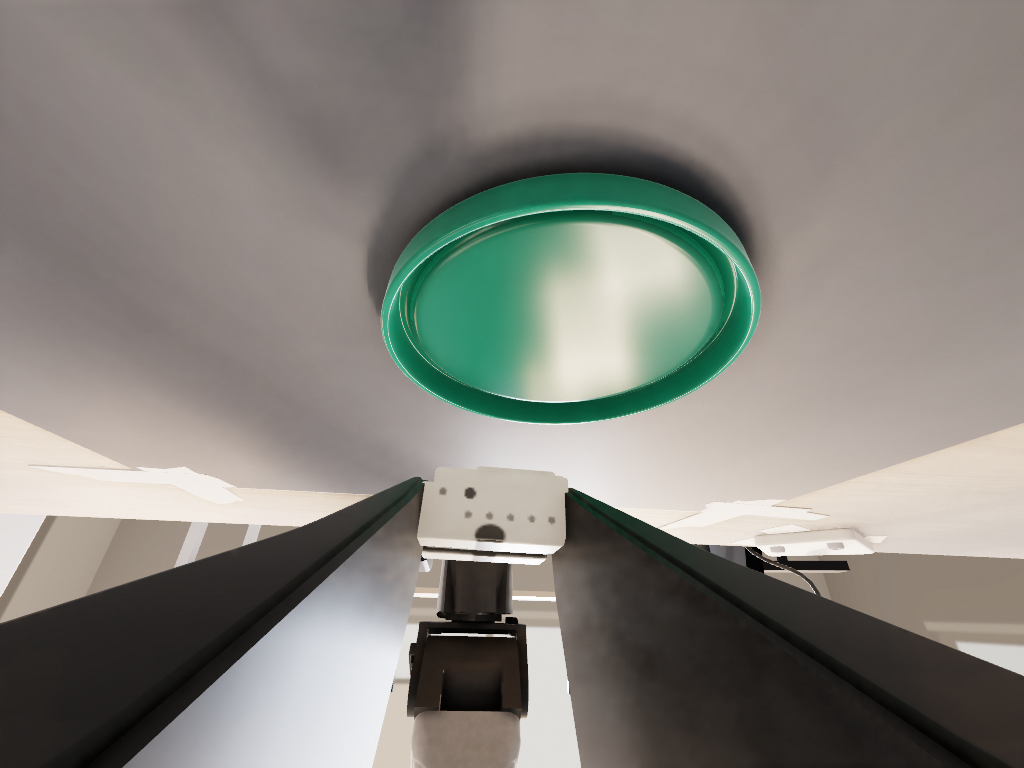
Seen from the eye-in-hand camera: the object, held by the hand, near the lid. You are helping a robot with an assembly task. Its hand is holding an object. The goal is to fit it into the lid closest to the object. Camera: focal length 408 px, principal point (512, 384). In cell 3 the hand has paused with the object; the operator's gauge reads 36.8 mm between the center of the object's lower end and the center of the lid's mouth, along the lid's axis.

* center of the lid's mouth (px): (561, 354)
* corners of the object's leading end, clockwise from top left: (437, 459), (568, 469), (544, 503), (441, 495)
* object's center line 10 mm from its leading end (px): (494, 537)
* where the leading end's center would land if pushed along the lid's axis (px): (504, 333)
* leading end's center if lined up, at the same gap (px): (567, 497)
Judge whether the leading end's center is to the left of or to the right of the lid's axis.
left
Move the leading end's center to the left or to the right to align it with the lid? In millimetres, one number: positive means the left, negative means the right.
-14
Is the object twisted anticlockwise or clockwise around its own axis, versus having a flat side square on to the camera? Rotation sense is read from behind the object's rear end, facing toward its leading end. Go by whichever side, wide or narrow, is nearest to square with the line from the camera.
clockwise
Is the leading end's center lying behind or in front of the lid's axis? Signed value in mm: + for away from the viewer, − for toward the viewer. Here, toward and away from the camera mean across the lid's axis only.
-10
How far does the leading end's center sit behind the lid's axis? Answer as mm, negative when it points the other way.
-10
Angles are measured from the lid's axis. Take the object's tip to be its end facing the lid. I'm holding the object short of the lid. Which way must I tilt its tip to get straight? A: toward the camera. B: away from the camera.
A
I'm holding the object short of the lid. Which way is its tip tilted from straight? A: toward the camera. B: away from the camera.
B
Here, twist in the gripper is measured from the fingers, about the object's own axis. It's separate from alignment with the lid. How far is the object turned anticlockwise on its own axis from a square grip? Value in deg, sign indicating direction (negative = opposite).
0
